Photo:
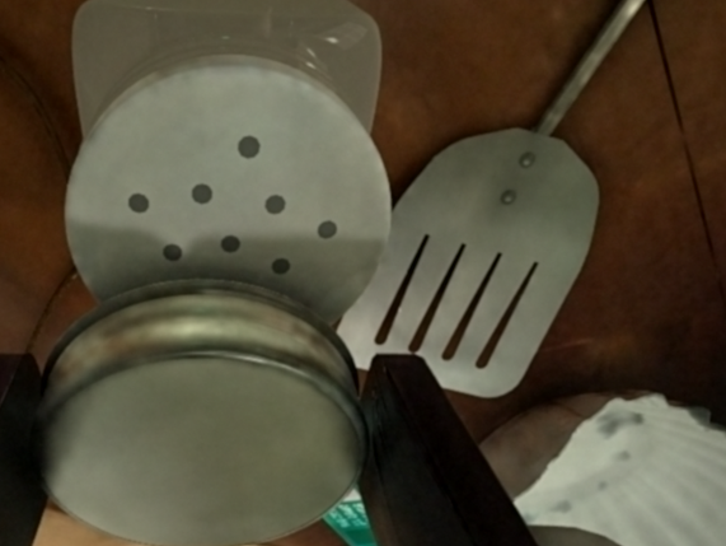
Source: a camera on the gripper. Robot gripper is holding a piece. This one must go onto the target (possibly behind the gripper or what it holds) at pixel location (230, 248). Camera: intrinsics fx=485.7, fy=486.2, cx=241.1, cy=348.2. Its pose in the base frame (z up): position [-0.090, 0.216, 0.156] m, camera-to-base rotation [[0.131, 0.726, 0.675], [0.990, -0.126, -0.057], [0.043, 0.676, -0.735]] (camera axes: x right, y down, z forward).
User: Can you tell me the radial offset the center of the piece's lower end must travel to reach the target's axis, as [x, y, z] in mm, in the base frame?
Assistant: [-22.2, 7.3, 0.0]
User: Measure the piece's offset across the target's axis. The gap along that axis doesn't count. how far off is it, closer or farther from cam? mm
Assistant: farther, 23.1 mm
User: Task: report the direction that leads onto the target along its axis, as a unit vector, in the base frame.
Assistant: [0.00, 0.00, -1.00]
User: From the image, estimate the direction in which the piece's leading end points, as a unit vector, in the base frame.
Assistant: [0.02, -0.01, -1.00]
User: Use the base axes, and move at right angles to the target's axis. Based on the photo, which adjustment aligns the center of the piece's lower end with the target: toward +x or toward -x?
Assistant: -x
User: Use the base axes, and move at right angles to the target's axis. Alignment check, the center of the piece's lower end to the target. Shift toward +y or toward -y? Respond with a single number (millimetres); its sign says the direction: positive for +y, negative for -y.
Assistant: 7.3
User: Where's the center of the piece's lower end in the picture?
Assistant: (203, 407)
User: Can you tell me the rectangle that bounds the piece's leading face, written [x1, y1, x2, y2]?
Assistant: [42, 277, 357, 492]
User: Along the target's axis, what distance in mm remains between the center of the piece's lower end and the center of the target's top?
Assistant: 5.4 mm
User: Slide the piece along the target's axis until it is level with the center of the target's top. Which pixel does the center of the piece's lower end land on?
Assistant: (204, 380)
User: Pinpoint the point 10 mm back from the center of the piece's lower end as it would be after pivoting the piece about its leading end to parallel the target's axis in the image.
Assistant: (202, 466)
